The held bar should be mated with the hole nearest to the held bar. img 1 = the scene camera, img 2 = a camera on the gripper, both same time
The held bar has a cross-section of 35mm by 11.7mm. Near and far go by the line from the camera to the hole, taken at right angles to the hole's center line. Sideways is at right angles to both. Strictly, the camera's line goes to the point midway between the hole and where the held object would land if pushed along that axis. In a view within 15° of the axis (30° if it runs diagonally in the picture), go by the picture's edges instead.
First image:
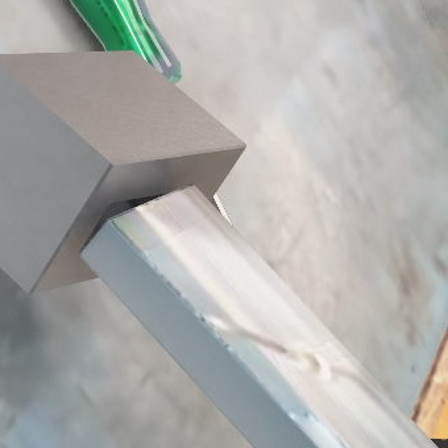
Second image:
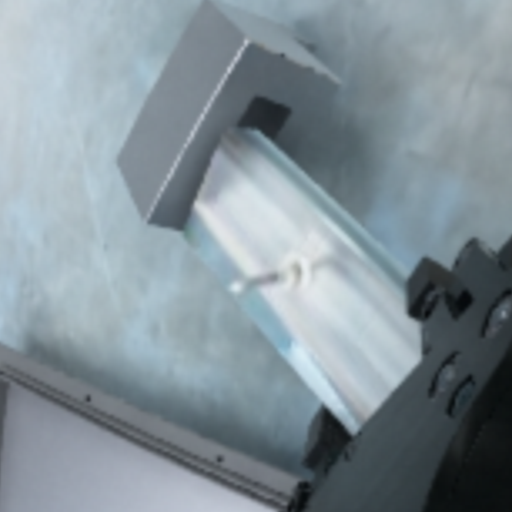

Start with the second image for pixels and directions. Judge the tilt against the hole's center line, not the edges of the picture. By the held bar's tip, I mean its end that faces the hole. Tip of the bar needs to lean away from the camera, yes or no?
Yes

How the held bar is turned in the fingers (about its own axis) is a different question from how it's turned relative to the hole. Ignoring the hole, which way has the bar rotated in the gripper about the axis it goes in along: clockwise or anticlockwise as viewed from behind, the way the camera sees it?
anticlockwise

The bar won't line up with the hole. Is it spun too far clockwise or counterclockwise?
It's spun 6° too far counterclockwise.

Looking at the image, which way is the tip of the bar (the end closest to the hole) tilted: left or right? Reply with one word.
left

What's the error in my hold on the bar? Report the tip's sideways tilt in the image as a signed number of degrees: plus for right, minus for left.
-7°

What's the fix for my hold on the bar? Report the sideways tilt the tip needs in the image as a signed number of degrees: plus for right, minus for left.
7°

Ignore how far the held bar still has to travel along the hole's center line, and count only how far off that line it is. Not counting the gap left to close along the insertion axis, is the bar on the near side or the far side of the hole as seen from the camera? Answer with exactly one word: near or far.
far

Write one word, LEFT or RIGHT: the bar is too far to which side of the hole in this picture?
LEFT
